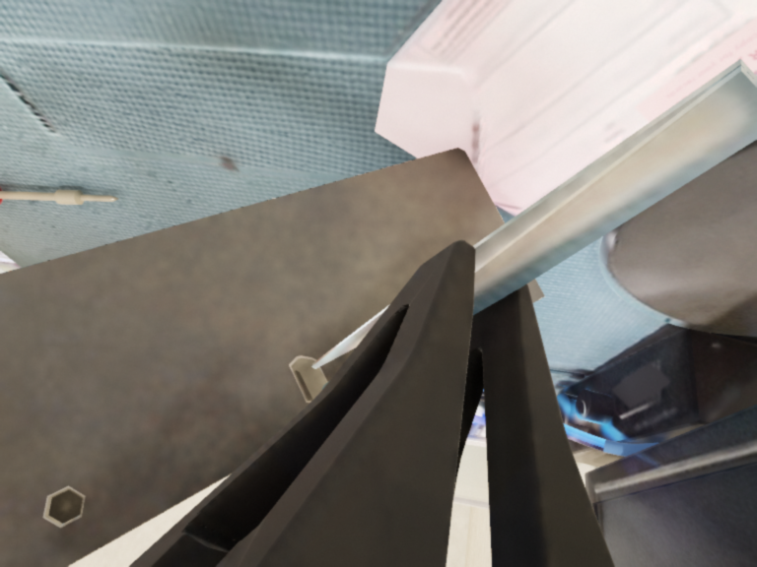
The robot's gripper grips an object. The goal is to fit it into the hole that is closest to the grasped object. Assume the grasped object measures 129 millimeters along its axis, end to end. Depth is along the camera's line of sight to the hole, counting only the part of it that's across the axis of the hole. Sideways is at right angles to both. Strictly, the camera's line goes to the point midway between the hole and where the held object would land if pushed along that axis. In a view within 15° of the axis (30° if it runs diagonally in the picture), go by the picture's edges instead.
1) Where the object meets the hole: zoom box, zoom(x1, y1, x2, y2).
zoom(260, 330, 360, 430)
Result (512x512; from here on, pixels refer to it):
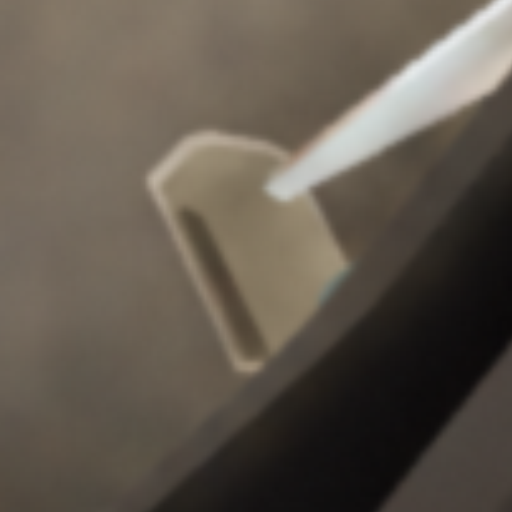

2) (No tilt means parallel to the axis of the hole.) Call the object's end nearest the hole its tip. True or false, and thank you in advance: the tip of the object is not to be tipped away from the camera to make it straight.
False

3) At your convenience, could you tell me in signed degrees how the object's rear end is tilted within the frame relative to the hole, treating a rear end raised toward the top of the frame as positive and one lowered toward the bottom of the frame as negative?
+2°

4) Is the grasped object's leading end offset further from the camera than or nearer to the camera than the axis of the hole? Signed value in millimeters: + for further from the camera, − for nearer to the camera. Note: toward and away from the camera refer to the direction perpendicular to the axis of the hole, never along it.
0

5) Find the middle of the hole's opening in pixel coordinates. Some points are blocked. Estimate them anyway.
(265, 260)

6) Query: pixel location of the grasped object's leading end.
(302, 244)

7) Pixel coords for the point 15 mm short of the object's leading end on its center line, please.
(409, 175)

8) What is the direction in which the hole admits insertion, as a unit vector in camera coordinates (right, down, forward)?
[-0.45, 0.33, 0.83]

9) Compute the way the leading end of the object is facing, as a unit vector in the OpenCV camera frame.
[-0.47, 0.39, 0.79]

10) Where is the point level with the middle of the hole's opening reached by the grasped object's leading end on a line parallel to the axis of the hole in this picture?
(270, 260)

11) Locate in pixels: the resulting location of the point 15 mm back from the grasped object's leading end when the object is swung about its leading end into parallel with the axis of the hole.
(403, 191)
